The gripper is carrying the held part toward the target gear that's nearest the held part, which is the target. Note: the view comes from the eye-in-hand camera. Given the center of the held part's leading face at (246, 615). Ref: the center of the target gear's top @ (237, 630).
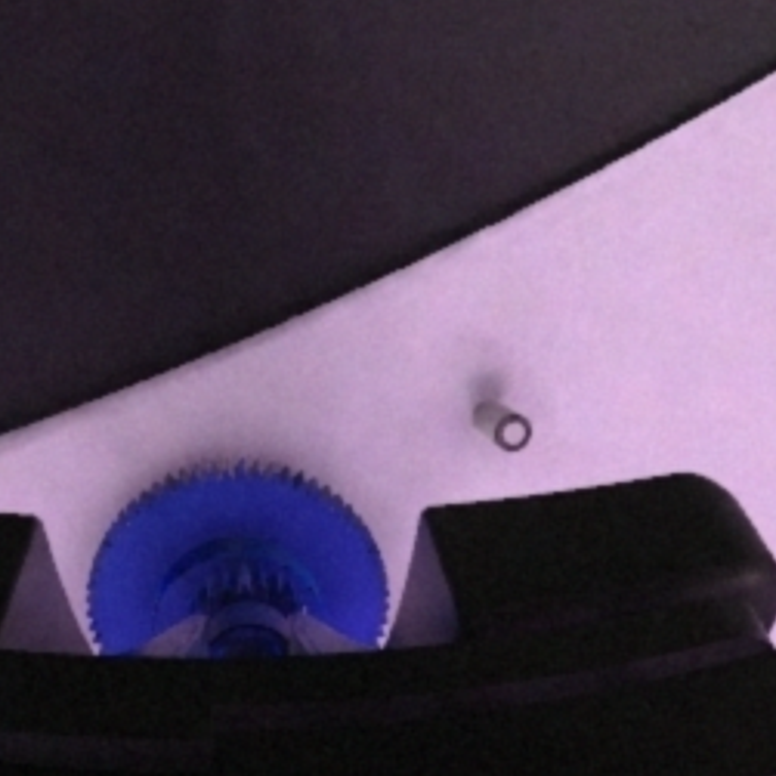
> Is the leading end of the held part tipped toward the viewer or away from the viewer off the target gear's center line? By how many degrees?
Toward, 1°
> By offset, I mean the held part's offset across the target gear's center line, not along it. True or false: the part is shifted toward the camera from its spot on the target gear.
True
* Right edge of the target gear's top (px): (324, 627)
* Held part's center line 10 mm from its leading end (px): (248, 637)
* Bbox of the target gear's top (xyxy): [151, 553, 324, 701]
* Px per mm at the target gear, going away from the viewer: 4.5
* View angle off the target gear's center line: 24°
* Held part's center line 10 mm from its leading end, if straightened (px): (247, 636)
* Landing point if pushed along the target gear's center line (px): (246, 612)
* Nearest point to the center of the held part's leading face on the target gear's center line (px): (237, 633)
